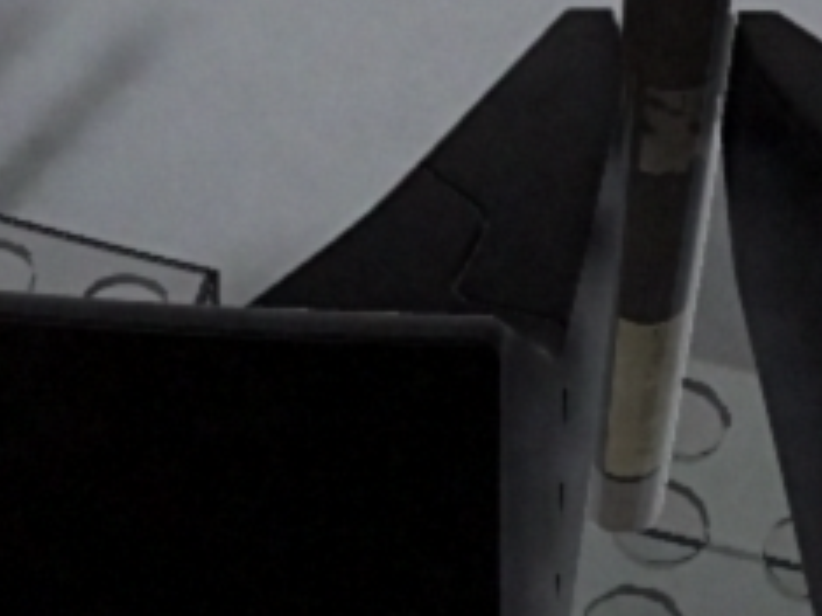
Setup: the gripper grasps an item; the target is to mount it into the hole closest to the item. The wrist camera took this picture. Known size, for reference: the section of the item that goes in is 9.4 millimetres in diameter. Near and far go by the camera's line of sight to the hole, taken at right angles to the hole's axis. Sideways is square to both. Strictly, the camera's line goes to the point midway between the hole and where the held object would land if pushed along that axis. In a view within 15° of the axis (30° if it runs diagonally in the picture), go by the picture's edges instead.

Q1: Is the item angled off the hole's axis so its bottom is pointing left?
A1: No
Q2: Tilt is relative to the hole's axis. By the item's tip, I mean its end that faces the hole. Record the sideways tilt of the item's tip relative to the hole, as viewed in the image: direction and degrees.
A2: Right, 6.5°
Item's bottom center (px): (621, 503)
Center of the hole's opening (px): (660, 519)
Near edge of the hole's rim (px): (644, 559)
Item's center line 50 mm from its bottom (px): (653, 227)
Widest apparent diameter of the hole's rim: 97 px
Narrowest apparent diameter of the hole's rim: 82 px
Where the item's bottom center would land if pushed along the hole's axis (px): (618, 510)
